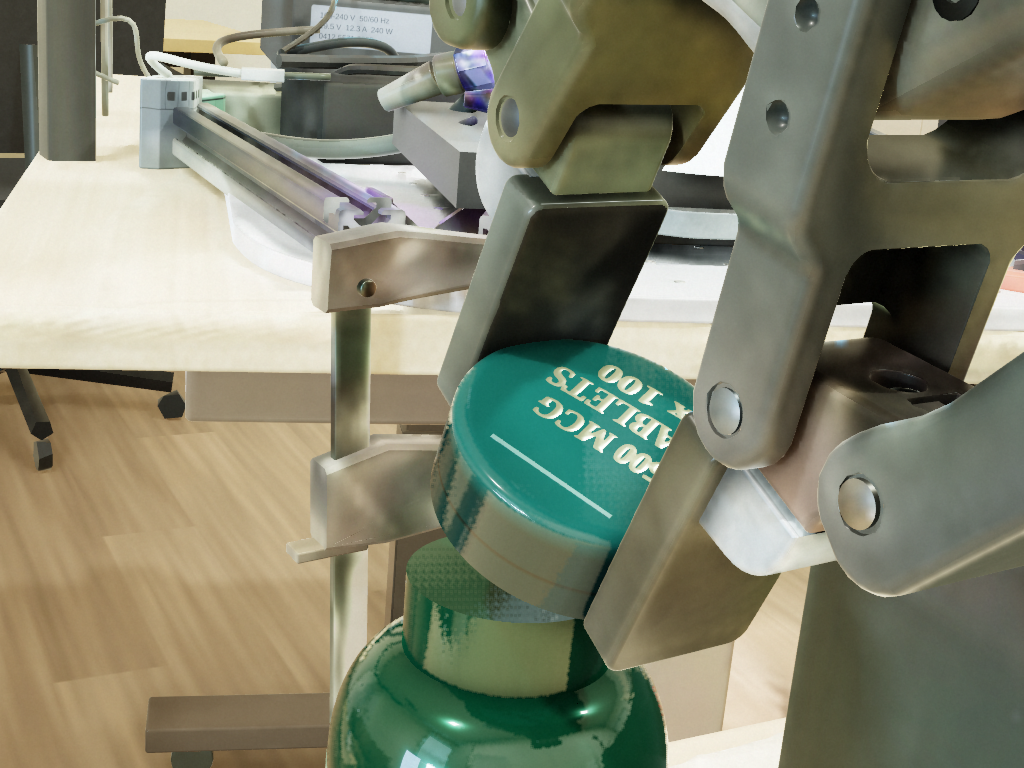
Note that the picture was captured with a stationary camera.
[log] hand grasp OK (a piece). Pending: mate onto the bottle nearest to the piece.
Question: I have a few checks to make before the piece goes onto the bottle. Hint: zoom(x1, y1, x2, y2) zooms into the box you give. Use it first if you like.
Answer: zoom(260, 160, 840, 740)
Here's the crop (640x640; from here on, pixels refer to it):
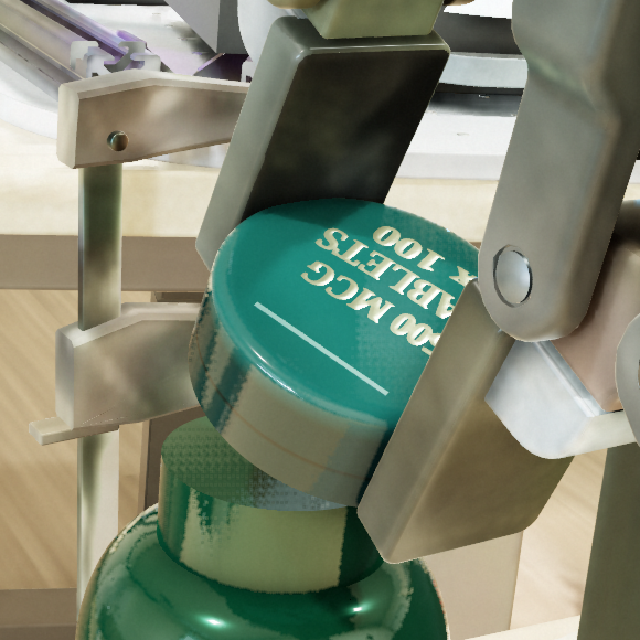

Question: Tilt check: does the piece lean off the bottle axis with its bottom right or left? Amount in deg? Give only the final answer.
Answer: left, 10.7 deg

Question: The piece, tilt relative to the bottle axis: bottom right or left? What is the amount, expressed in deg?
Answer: left, 10.7 deg

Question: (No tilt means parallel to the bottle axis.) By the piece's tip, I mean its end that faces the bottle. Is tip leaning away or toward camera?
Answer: away

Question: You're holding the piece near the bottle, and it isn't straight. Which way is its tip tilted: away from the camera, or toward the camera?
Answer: away

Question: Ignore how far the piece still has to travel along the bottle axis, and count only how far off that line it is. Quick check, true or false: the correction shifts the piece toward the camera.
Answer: False

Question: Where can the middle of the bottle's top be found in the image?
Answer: [279, 456]

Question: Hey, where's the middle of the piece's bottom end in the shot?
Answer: [348, 385]

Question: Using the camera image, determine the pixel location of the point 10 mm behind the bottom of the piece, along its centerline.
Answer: [370, 325]

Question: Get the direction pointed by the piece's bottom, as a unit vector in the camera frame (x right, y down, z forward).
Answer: [-0.24, 0.75, 0.61]

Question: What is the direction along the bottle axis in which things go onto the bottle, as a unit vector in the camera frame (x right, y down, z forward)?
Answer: [-0.08, 0.95, 0.29]

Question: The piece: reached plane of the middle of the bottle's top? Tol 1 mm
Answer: no

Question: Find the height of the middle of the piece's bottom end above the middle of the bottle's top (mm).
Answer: 14.1 mm

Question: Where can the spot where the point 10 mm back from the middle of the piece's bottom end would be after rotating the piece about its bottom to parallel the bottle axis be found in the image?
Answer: [355, 307]

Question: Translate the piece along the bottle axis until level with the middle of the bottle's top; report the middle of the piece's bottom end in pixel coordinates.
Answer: [337, 490]
